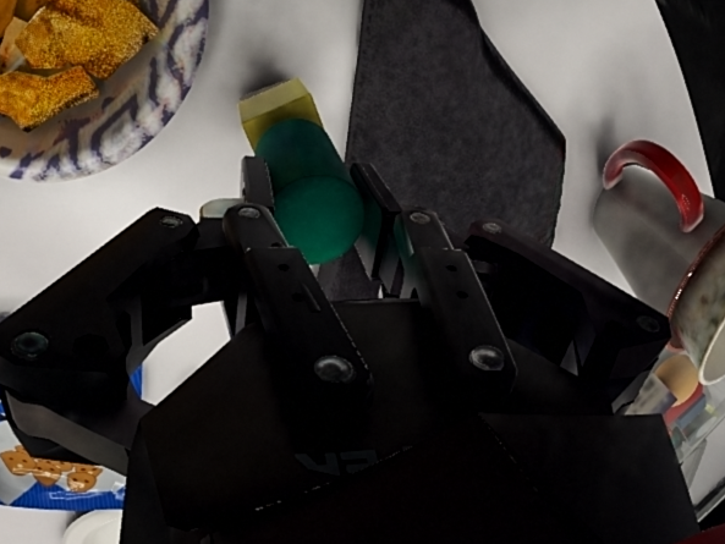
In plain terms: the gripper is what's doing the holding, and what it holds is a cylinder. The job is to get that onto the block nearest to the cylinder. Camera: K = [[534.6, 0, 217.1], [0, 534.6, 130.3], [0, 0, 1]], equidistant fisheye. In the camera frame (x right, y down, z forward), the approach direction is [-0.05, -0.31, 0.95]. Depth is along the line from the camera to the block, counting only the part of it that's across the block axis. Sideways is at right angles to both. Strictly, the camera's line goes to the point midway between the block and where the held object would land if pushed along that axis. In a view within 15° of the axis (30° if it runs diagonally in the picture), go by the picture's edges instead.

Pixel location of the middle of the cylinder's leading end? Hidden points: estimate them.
(293, 155)

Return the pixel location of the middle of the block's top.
(289, 140)

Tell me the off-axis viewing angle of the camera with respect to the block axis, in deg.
21.9 degrees

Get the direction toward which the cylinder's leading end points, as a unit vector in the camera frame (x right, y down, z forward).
[0.01, -0.33, 0.94]

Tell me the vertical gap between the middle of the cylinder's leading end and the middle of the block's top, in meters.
0.0070 m

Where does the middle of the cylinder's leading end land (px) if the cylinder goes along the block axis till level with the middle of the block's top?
(290, 149)

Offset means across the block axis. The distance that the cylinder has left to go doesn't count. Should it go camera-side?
Yes.

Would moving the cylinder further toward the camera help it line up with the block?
Yes

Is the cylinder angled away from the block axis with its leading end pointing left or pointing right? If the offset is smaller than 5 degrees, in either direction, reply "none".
none

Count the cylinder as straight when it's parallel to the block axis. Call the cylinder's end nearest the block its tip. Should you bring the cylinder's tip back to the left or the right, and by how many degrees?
The left, 3.8°

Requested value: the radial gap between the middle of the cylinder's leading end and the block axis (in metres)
0.0036 m
